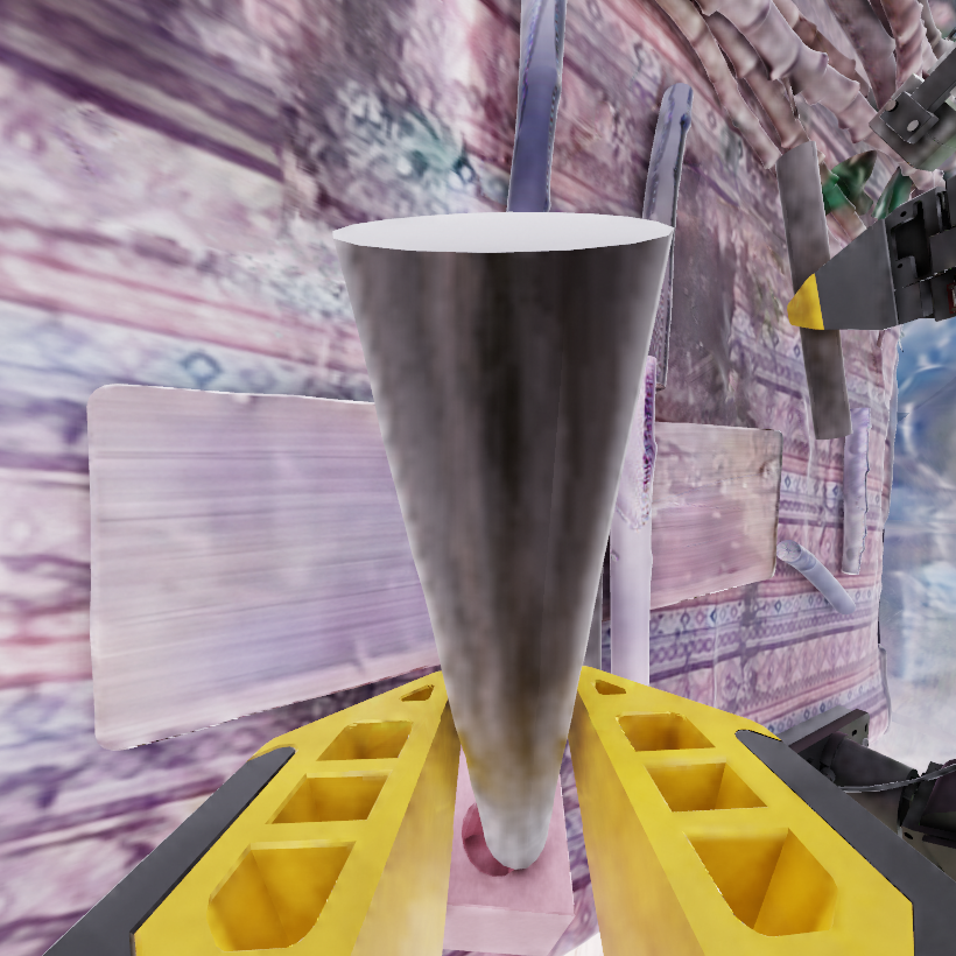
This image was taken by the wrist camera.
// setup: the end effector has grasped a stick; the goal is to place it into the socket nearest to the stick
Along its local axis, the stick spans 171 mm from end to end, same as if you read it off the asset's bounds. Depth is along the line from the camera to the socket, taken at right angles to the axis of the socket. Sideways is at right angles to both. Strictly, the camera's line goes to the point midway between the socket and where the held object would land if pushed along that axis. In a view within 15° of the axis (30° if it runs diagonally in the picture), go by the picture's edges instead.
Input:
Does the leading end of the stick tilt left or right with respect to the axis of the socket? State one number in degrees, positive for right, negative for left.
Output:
6
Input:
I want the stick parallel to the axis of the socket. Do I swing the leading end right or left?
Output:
Left
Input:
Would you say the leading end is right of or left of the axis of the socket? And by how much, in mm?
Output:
Right, 5.6 mm
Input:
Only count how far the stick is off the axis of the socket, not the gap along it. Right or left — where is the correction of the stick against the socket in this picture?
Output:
Left
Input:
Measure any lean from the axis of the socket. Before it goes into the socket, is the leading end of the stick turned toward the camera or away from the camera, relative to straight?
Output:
away
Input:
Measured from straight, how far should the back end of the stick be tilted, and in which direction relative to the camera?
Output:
18°, away from the camera
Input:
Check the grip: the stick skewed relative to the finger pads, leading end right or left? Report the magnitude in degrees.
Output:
0°
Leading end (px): (515, 826)
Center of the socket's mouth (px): (494, 832)
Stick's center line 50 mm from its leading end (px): (514, 781)
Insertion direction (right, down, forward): [-0.22, 0.87, 0.44]
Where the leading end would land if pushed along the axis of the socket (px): (512, 834)
